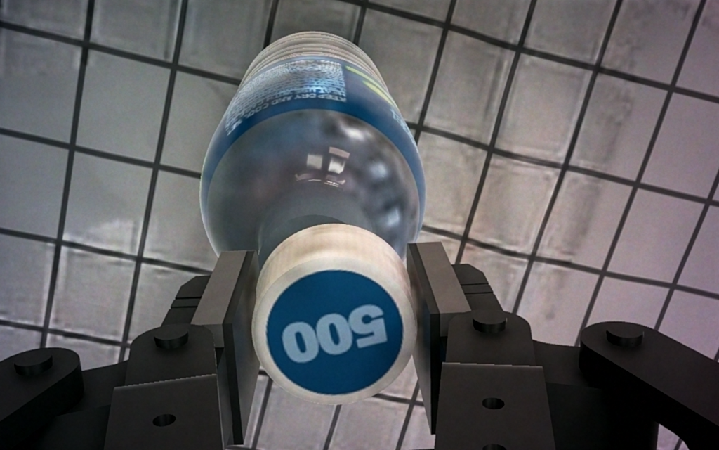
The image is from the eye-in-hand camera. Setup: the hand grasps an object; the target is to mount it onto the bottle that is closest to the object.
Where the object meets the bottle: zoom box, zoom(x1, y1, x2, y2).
zoom(180, 190, 430, 440)
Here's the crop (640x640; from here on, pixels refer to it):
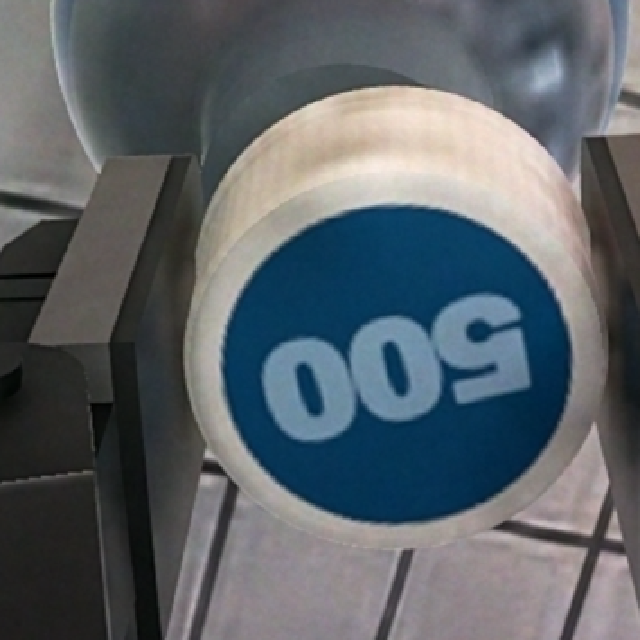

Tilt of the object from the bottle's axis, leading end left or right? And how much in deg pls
Right, 1°

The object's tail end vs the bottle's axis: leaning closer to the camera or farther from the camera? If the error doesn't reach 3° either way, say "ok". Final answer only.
ok

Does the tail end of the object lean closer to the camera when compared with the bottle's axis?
Yes

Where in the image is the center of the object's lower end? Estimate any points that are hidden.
[395, 274]

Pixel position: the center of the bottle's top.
[344, 201]

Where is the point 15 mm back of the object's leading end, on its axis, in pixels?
[397, 356]

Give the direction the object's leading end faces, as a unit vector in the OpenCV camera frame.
[-0.04, -0.30, 0.95]

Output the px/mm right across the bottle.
11.7

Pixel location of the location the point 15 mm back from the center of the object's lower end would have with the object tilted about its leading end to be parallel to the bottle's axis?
[400, 363]

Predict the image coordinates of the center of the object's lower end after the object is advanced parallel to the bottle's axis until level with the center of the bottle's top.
[390, 201]
